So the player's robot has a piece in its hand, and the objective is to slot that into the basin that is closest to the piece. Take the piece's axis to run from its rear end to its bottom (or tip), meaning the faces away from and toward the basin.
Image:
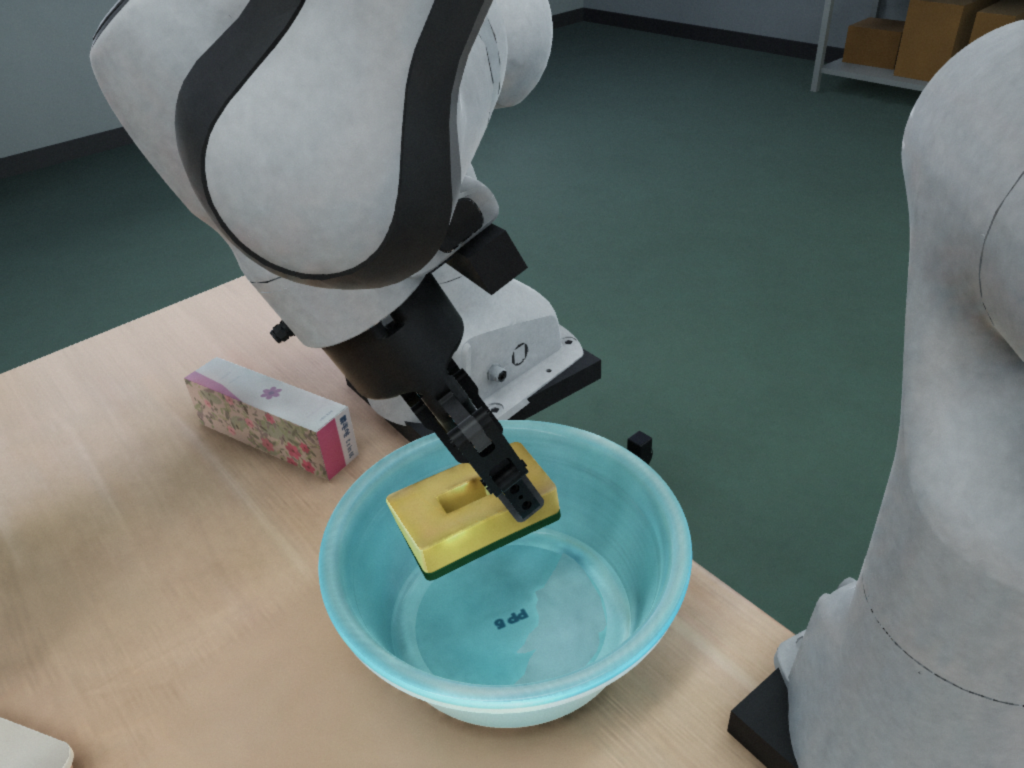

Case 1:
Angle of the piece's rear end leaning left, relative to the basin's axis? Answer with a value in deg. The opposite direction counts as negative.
+7
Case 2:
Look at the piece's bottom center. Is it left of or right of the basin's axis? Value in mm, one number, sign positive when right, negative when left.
-15.9
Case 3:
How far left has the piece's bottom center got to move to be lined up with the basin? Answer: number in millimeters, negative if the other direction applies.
-15.9
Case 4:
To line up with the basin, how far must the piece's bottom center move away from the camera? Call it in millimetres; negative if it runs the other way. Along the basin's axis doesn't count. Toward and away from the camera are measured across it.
-12.8
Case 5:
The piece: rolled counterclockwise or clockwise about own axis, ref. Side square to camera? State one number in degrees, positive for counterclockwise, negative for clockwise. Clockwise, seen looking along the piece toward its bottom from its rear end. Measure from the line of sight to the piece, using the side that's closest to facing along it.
+13
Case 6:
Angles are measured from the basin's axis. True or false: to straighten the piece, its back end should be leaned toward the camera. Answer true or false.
true
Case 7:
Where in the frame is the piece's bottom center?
(478, 522)
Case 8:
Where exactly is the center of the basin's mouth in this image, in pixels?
(504, 544)
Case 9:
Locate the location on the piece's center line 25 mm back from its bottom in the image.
(470, 494)
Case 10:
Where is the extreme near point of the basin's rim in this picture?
(521, 687)
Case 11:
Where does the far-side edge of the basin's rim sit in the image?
(492, 441)
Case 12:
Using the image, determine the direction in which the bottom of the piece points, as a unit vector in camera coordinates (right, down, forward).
[0.19, 0.84, 0.51]
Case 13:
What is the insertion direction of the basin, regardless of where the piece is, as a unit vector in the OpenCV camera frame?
[0.06, 0.81, 0.59]
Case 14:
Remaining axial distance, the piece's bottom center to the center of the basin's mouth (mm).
10.1 mm
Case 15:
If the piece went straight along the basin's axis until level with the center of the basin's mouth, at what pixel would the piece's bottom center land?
(480, 533)
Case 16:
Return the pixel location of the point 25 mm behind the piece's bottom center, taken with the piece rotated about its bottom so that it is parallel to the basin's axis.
(475, 496)
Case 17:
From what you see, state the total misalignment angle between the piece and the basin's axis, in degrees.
9 degrees
